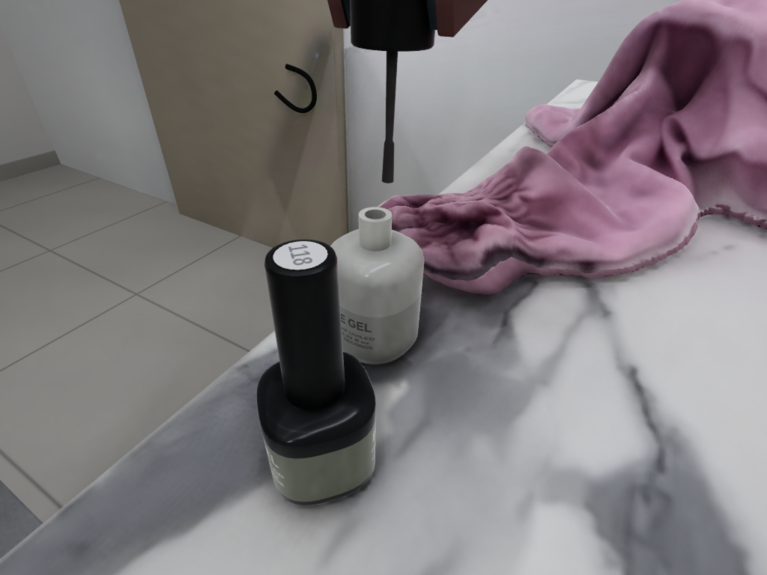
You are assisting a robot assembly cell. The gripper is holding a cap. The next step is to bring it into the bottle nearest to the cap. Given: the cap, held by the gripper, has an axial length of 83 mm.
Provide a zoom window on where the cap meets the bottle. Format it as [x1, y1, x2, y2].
[280, 30, 490, 240]
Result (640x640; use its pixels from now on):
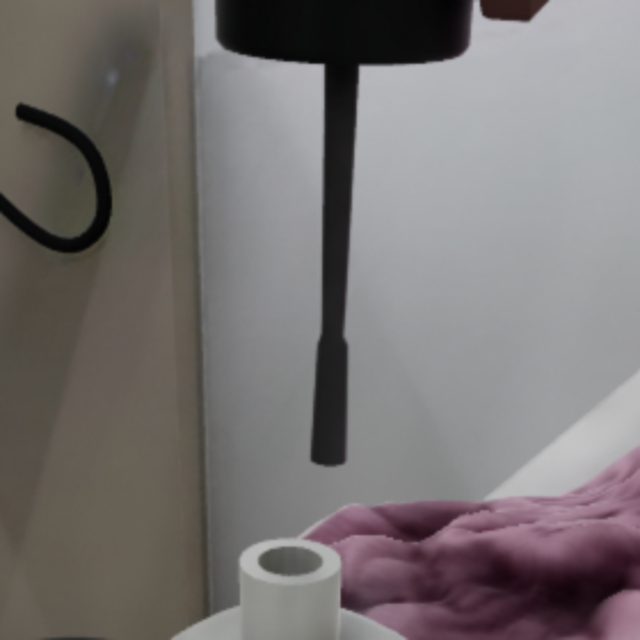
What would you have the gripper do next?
Move the cap 3.9 mm left and 1.4 mm closer to the camera. Then slide it straight in.
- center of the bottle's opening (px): (290, 560)
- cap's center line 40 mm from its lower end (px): (343, 23)
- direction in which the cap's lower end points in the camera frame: [-0.03, 0.81, 0.59]
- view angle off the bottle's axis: 63 degrees
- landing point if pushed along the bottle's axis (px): (326, 555)
